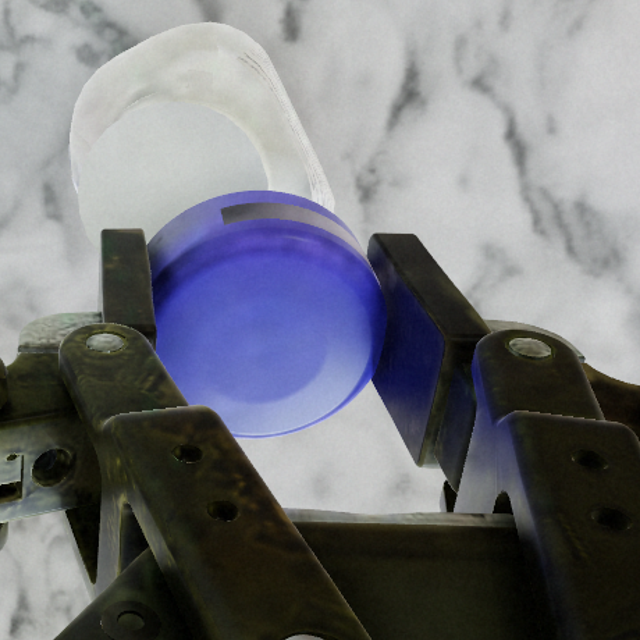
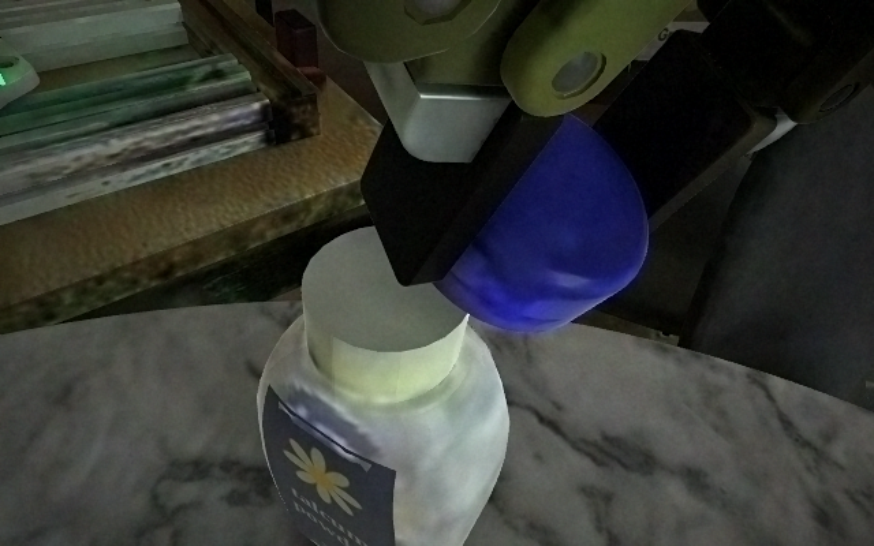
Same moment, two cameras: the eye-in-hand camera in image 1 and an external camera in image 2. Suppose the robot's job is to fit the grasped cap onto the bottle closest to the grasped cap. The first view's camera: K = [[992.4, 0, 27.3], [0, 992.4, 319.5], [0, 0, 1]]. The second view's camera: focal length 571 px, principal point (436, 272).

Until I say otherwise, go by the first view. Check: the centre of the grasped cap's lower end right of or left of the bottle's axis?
right
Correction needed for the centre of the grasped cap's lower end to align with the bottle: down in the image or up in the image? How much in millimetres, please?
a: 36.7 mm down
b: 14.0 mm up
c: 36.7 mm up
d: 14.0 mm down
b
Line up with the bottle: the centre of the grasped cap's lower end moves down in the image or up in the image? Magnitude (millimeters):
up, 14.0 mm
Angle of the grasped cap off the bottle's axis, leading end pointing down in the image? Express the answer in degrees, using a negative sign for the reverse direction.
-19.2
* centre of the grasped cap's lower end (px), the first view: (246, 293)
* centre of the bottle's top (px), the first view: (171, 197)
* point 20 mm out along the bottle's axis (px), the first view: (156, 208)
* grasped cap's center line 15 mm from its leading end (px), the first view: (259, 340)
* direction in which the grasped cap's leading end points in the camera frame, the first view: [0.05, -0.53, 0.85]
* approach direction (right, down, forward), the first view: [0.26, -0.21, 0.94]
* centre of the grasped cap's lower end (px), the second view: (503, 235)
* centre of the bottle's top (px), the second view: (389, 282)
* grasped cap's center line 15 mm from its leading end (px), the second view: (549, 186)
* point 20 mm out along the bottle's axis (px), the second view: (392, 209)
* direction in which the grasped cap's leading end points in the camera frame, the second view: [-0.41, 0.47, 0.78]
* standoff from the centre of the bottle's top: 19.9 mm
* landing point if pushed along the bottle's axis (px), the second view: (486, 305)
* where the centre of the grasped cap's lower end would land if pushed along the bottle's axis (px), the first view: (251, 273)
